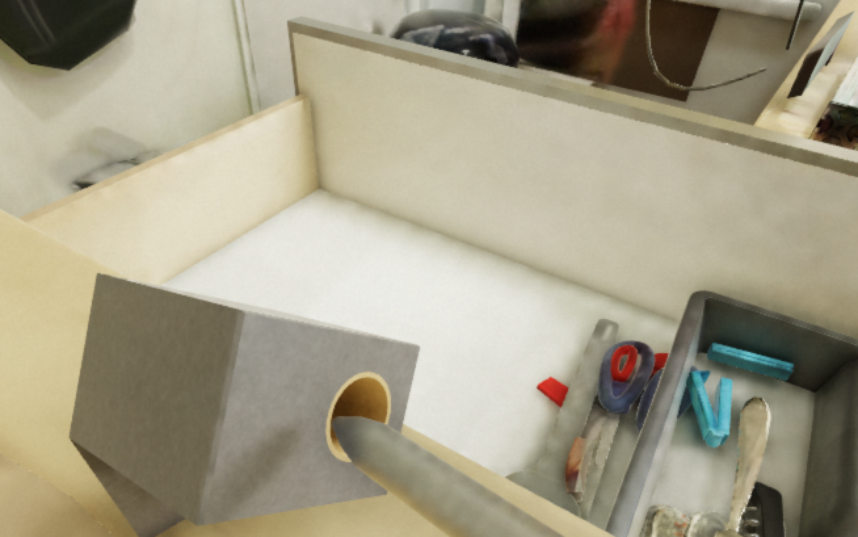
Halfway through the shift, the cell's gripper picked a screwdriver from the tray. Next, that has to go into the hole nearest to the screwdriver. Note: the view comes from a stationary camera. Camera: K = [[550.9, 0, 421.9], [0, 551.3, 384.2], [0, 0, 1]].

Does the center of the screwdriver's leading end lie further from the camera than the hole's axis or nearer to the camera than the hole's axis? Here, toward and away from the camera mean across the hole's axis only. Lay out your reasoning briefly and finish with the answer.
Leading end at (336, 421), hole at (360, 417)
Gap along the axis ≈ 4.7 mm
Pushed straight in, it lands at (312, 412)
Its miss has a component of 46.8 px nearer to the camera
Scale that way ≈ 4.84 px/mm
Offset = 46.8 / 4.84 = 9.7 mm
Answer: nearer
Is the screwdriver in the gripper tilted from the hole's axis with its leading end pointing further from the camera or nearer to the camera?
further
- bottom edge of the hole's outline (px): (345, 456)
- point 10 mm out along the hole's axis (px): (413, 436)
